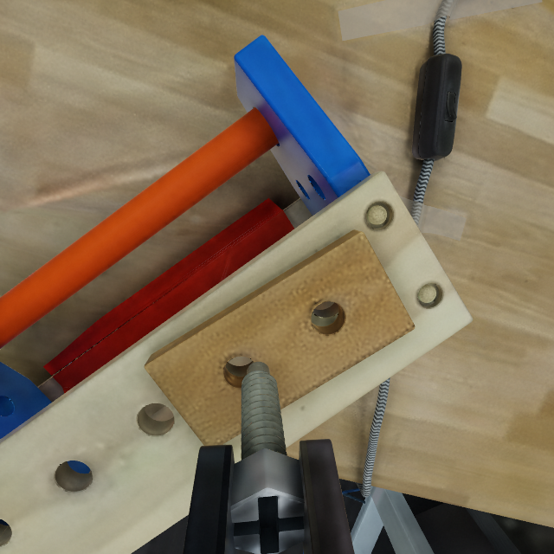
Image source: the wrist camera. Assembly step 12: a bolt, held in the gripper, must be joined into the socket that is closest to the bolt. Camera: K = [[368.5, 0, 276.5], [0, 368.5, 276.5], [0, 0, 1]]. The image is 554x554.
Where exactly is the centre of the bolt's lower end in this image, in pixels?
(258, 370)
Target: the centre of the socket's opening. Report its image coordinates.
(240, 372)
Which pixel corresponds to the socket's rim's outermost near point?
(240, 356)
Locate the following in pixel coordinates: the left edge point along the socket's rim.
(223, 373)
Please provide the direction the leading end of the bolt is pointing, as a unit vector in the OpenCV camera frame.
[-0.09, -0.36, 0.93]
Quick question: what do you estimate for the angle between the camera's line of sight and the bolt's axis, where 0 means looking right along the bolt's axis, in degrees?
36°
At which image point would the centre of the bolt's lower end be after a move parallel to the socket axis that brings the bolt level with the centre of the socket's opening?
(257, 356)
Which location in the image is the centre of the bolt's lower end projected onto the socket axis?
(240, 387)
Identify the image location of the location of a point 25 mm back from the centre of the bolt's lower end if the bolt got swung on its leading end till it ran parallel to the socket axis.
(261, 413)
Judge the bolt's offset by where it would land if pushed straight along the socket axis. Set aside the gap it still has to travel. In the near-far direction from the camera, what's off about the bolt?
It's too near the camera.
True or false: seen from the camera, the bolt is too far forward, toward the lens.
True
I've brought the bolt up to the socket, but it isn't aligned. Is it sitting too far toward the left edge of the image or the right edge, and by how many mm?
The right edge, 5.9 mm
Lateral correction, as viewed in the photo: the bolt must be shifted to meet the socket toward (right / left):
Left
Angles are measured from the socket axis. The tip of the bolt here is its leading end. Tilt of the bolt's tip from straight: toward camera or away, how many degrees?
Toward, 10°
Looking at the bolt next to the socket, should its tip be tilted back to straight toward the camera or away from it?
Its tip should be tilted back away from the camera.
